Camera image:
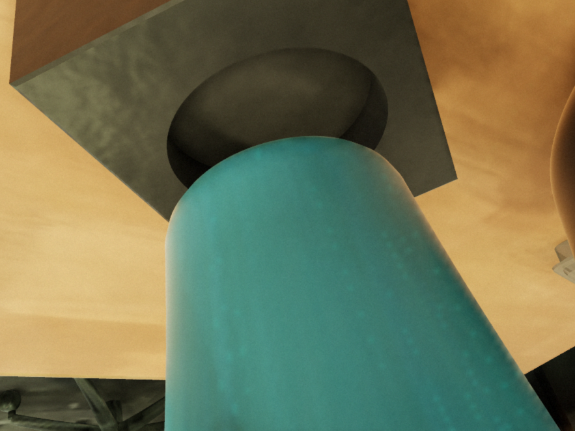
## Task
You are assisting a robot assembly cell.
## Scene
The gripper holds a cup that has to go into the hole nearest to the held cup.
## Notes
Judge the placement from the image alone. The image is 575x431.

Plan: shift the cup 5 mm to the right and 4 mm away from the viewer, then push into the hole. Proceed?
Yes. It's already straight, so go ahead.
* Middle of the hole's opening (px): (280, 138)
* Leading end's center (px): (283, 206)
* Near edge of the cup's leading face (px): (261, 138)
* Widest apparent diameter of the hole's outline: 227 px
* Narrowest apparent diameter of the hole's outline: 152 px
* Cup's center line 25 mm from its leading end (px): (307, 293)
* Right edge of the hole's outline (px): (388, 106)
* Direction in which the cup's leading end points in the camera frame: [-0.23, -0.76, 0.60]
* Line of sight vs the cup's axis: 54.9°
